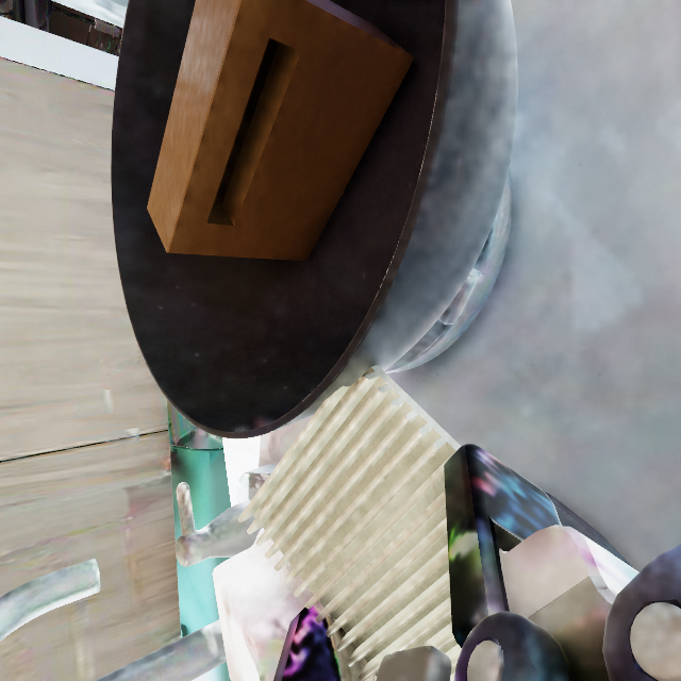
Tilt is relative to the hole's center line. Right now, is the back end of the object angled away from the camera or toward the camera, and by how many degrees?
Away from the camera, 7 degrees
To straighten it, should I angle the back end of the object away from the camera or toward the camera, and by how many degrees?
Toward the camera, 7 degrees
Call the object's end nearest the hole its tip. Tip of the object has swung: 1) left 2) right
1
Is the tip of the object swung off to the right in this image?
No.
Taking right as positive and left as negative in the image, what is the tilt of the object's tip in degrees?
-13°
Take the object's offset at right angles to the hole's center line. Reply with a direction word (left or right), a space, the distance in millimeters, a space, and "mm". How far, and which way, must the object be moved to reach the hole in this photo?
right 29.9 mm
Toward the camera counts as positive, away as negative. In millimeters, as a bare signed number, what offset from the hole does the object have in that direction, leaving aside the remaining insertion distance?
-14.2
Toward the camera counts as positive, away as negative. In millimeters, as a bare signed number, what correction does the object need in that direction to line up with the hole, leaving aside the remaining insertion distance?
14.2
